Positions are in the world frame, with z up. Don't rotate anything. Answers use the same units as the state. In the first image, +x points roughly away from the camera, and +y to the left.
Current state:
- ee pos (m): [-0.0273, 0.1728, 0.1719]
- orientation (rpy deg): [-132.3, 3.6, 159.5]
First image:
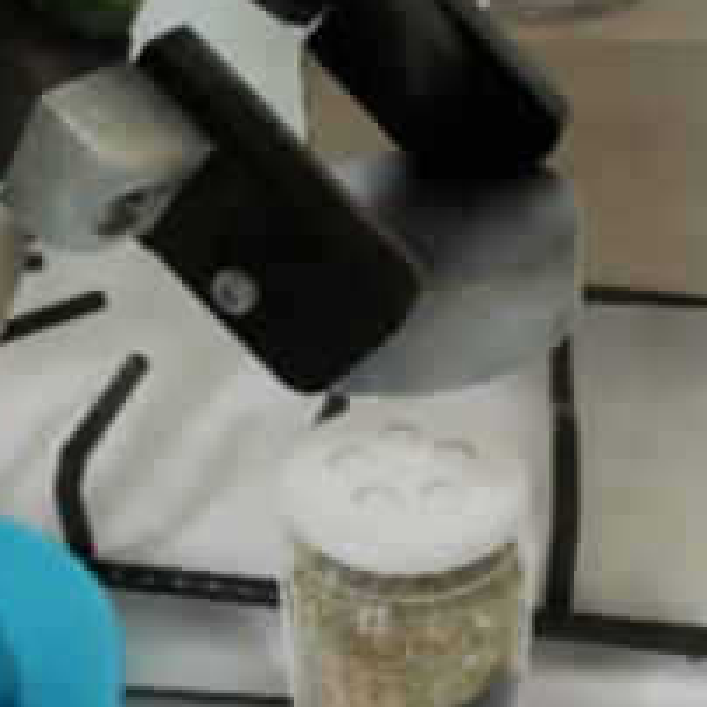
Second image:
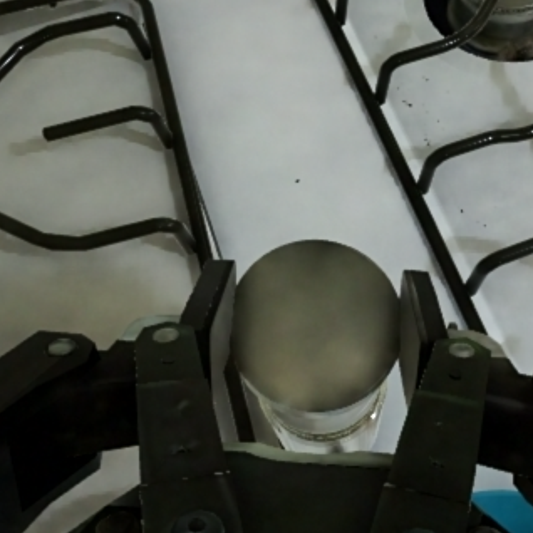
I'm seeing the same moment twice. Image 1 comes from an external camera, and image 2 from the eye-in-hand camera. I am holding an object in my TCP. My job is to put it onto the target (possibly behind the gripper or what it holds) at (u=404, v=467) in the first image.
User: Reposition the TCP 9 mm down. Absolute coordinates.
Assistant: [-0.0273, 0.1728, 0.1629]
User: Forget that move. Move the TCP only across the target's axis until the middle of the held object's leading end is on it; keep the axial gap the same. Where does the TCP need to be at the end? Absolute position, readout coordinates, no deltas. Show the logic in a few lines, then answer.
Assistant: Now at [-0.0273, 0.1728, 0.1719]
Move by [0.0002, 0.0016, 0.0000]
x: -0.0273 + 0.0002 = -0.0271
y: 0.1728 + 0.0016 = 0.1744
z: 0.1719 + 0.0000 = 0.1719
Answer: [-0.0271, 0.1744, 0.1719]
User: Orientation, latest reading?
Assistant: [-132.3, 3.6, 159.5]
